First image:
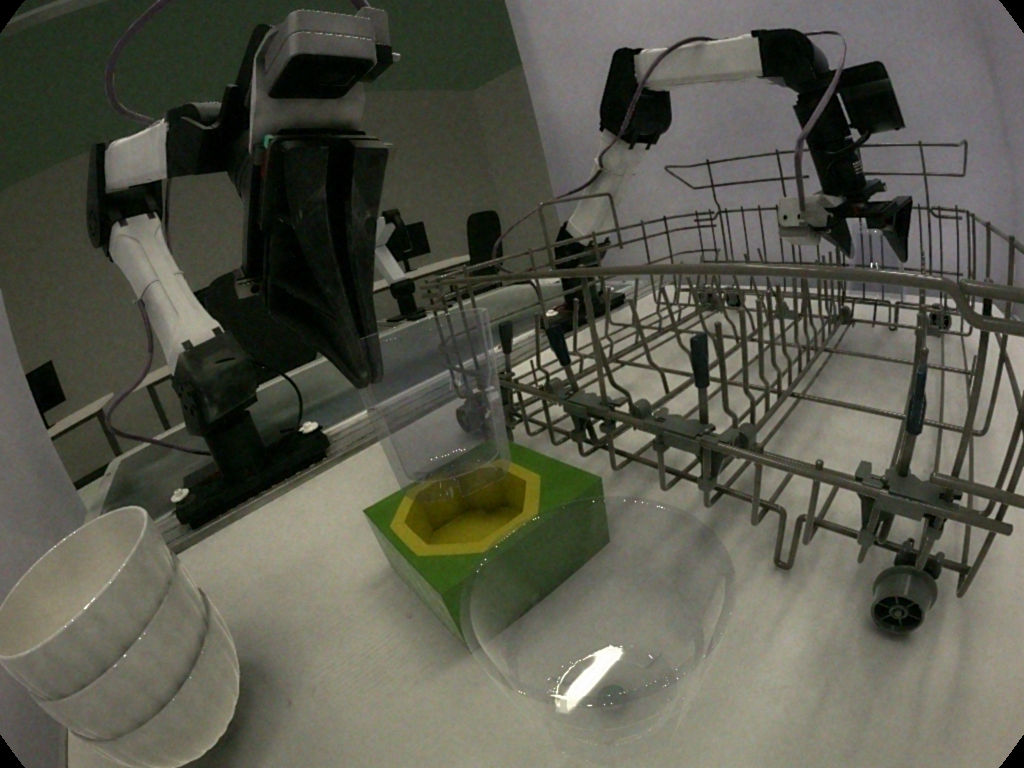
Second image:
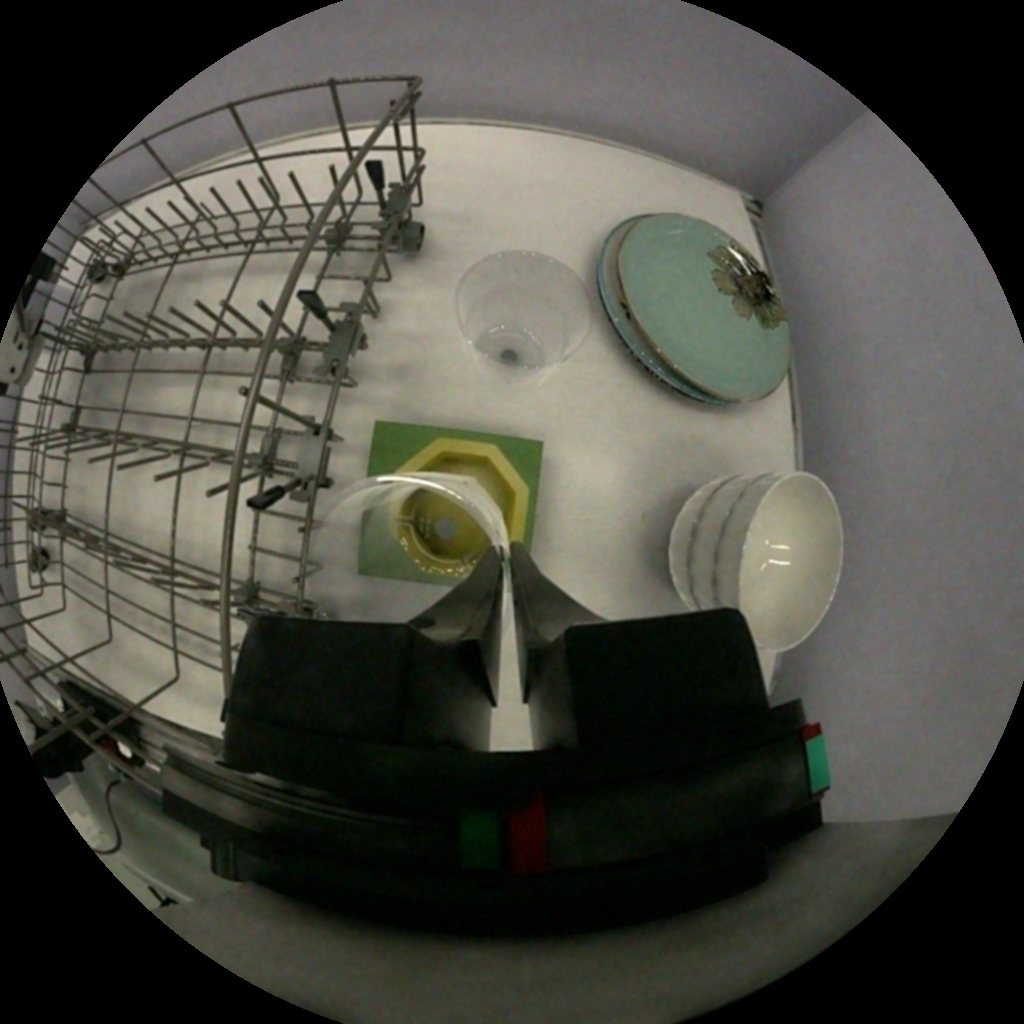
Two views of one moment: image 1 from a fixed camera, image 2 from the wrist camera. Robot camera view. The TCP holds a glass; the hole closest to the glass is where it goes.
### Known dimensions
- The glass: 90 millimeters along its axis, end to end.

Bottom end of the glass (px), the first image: (458, 479)
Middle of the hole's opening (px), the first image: (465, 502)
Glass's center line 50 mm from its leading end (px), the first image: (433, 396)
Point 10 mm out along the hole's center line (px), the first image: (460, 488)
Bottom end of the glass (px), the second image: (448, 525)
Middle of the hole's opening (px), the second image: (458, 508)
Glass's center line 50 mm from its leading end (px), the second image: (427, 553)
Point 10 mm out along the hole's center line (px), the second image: (457, 508)
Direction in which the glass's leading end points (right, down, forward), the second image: [0.03, -0.22, 0.97]
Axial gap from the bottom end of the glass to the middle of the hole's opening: 9.1 mm
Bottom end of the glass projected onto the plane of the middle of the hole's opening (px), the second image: (448, 524)
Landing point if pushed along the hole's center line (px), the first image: (462, 491)
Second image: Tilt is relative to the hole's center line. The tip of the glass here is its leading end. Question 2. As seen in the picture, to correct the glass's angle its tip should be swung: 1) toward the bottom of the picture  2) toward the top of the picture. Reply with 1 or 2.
1
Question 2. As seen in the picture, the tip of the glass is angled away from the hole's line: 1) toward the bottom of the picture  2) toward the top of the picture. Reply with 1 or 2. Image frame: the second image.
2
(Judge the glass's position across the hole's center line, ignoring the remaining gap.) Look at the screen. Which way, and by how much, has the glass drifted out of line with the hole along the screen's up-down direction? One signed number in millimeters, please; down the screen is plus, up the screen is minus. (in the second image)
+9.9 mm
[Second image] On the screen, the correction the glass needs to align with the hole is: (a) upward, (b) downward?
(a) upward
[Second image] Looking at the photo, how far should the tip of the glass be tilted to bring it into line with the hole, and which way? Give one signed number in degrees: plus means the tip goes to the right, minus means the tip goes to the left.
-9°
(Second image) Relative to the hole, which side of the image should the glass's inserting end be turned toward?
Left
